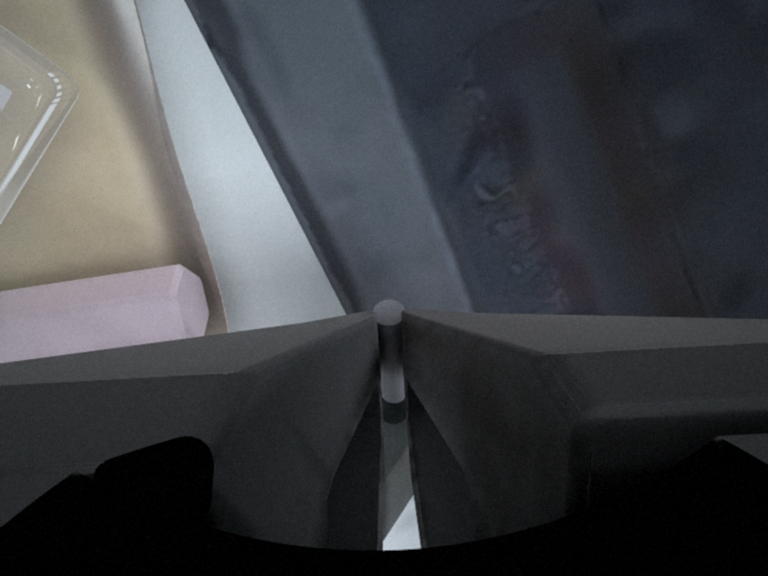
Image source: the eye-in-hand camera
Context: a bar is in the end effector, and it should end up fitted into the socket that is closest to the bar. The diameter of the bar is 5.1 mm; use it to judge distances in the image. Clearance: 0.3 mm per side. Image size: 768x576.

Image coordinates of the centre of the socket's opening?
x=393, y=410

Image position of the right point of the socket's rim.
x=408, y=408

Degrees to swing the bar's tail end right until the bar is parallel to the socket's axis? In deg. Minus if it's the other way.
-1

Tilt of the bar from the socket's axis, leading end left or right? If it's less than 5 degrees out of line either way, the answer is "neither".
neither

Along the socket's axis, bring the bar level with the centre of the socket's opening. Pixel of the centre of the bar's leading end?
x=395, y=402

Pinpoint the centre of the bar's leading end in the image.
x=394, y=391

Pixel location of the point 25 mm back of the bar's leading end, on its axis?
x=388, y=317

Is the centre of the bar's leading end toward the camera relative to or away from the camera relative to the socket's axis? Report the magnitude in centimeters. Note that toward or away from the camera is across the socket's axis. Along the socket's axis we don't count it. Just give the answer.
away, 0.17 cm

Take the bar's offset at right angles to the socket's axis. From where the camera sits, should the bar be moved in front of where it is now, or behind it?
in front

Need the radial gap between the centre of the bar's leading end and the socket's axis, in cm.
0.18 cm
